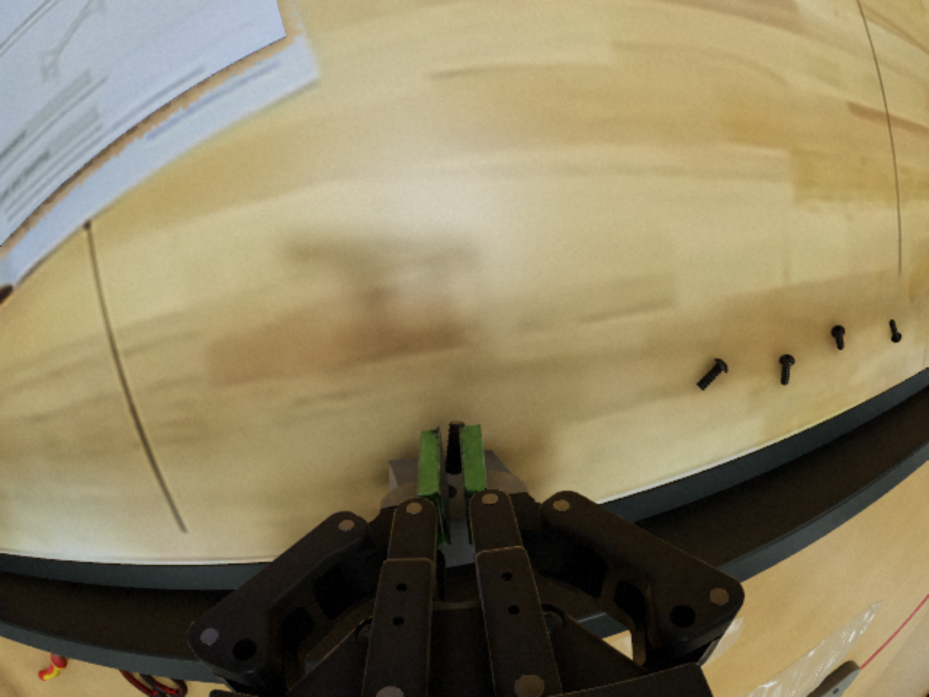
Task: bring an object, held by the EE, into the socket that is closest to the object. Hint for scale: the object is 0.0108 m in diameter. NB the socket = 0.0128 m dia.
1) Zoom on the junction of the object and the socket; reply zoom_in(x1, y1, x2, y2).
zoom_in(390, 380, 570, 560)
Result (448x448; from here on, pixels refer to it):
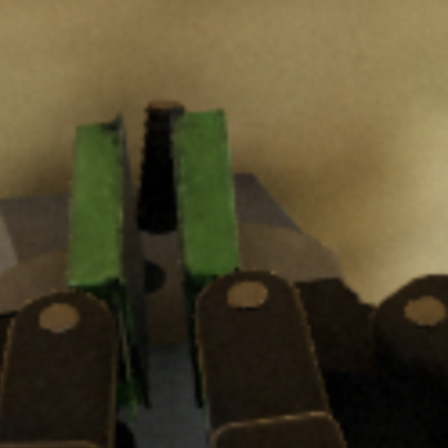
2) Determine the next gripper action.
Swing the object's back end 2 degrees left and 7 degrees to the near side, pivoting on its leading end. Shift the object 4.2 mm left and 7.5 mm to the far side. Then guide it straight in.
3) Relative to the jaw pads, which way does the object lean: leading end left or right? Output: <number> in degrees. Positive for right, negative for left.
-10
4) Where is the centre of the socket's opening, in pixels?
(126, 276)
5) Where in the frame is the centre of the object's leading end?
(155, 227)
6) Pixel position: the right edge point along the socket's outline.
(166, 277)
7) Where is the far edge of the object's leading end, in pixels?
(155, 215)
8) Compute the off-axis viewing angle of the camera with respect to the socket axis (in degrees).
57 degrees
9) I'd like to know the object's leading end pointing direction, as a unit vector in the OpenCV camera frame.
[-0.08, 0.99, 0.11]
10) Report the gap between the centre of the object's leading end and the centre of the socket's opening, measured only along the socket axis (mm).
13.6 mm
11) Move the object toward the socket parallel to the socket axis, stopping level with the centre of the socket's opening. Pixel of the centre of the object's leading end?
(152, 302)
